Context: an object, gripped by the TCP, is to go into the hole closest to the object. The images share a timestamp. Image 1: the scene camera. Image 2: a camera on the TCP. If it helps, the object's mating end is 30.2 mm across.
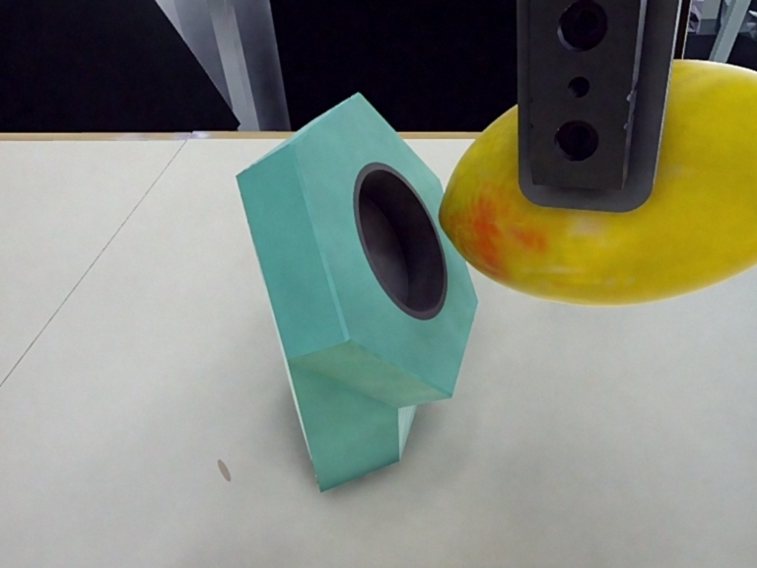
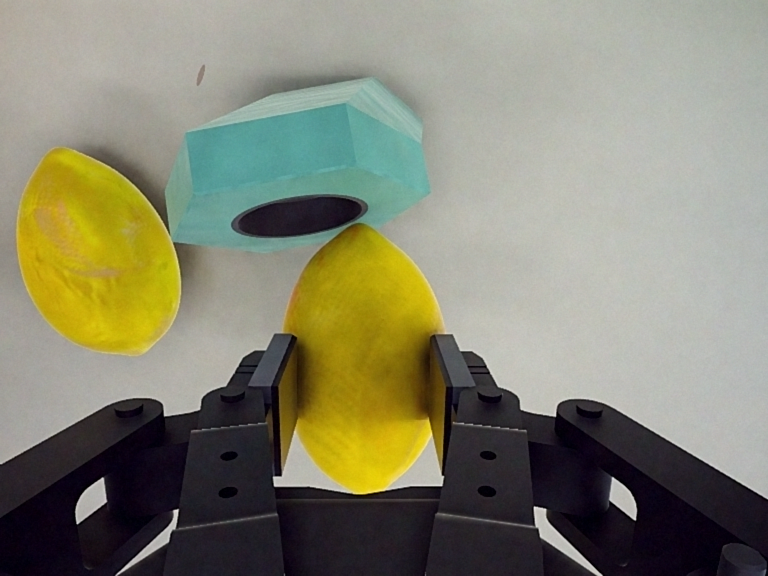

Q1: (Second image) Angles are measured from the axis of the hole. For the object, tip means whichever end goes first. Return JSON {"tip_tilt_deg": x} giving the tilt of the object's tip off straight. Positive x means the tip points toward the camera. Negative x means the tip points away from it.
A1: {"tip_tilt_deg": 10.1}

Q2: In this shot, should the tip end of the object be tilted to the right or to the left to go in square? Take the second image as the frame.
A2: It should be tilted to the left.

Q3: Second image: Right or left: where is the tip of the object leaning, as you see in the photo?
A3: right

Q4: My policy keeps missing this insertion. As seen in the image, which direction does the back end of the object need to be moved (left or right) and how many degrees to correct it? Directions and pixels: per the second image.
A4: Right, 7.8 degrees

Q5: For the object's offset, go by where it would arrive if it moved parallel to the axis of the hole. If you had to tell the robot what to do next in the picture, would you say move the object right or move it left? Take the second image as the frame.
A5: I'd say move it left.

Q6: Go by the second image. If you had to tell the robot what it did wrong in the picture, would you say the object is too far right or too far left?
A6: I'd say it's too far right.

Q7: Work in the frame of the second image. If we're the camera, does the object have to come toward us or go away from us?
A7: toward us

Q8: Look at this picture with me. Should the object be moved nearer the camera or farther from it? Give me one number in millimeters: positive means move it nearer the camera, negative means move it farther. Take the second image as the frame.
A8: +3 mm

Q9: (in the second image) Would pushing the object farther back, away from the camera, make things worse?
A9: Yes
